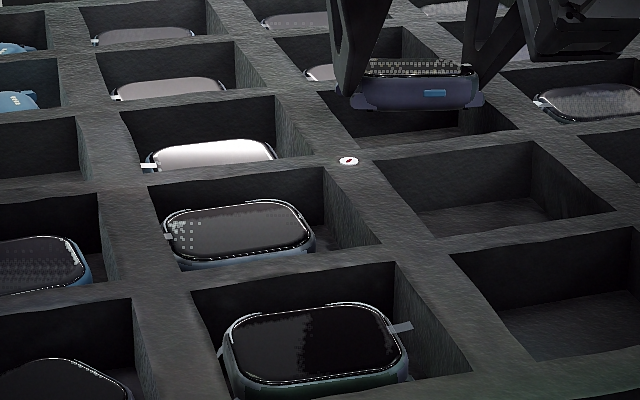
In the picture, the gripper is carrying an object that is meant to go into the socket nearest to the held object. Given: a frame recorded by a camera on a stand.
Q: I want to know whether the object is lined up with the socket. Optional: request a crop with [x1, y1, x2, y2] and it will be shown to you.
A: [260, 0, 640, 380]
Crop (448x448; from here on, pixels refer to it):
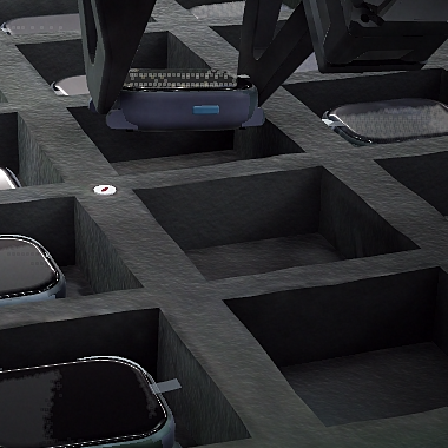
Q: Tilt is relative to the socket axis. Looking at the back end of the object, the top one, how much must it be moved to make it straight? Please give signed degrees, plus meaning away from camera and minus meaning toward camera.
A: -10°
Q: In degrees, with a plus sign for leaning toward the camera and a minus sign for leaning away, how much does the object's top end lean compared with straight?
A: -10°
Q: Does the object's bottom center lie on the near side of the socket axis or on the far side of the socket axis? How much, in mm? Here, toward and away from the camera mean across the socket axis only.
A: 2.3 mm to the near side
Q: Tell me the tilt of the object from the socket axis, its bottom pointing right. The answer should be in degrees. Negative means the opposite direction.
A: -1
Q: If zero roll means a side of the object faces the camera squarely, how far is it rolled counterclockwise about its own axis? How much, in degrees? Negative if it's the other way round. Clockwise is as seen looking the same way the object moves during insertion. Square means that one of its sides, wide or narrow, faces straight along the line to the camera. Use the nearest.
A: +16
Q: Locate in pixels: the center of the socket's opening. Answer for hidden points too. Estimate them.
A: (181, 130)
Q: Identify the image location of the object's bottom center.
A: (174, 124)
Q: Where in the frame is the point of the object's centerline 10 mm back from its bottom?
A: (175, 91)
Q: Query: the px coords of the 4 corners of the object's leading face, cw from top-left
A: (100, 115), (220, 113), (252, 133), (125, 136)
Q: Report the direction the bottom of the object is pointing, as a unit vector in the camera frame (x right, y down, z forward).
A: [-0.02, 0.96, 0.27]
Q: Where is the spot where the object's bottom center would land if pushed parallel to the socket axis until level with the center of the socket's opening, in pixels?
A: (174, 132)
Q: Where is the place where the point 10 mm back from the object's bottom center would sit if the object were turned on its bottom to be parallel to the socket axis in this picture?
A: (175, 93)
